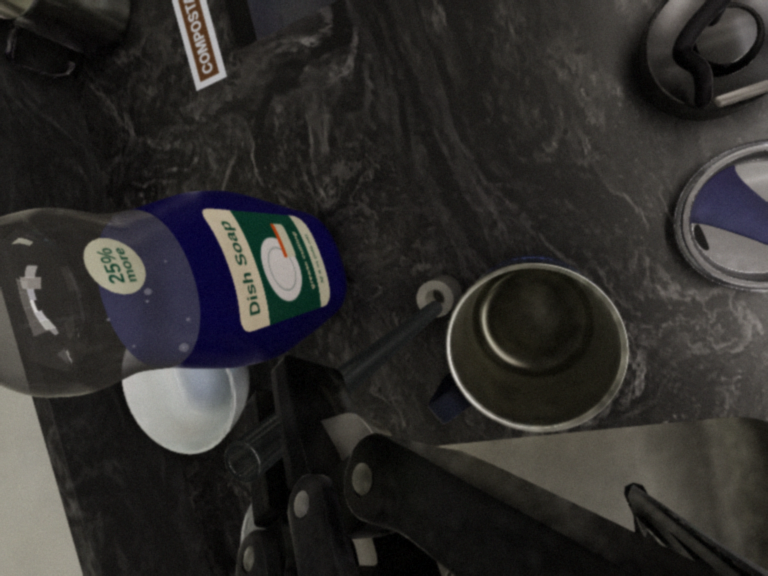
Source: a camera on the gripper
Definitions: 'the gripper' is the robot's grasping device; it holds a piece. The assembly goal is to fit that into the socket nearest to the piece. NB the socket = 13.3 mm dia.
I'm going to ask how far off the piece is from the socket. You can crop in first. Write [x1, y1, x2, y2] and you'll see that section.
[380, 250, 480, 350]
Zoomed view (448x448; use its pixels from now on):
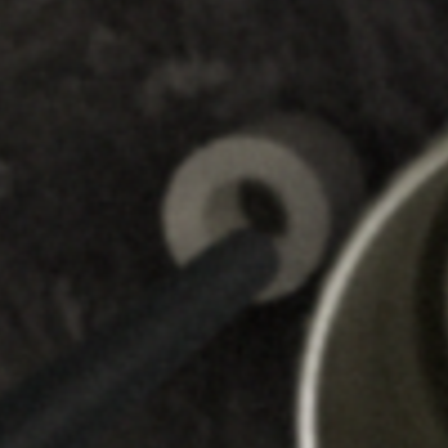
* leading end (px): (247, 259)
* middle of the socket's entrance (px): (244, 219)
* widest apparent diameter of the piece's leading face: 67 px
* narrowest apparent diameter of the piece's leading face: 64 px
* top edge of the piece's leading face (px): (247, 227)
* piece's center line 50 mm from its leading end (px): (165, 325)
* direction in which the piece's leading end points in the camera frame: [0.32, -0.13, 0.94]
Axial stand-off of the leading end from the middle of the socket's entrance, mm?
Hard to tell from nearly end-on: roughly 0 to 13 mm. A look from the side would help.
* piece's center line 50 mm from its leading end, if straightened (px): (169, 321)
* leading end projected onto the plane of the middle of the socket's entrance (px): (249, 257)
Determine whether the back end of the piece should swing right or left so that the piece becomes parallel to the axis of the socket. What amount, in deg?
0 degrees
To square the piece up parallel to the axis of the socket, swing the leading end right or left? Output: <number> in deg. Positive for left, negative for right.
0
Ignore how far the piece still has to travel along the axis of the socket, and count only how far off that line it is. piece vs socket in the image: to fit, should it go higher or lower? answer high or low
high
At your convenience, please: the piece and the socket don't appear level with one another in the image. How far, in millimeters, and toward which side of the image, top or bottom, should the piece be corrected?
Toward the top, 6.0 mm
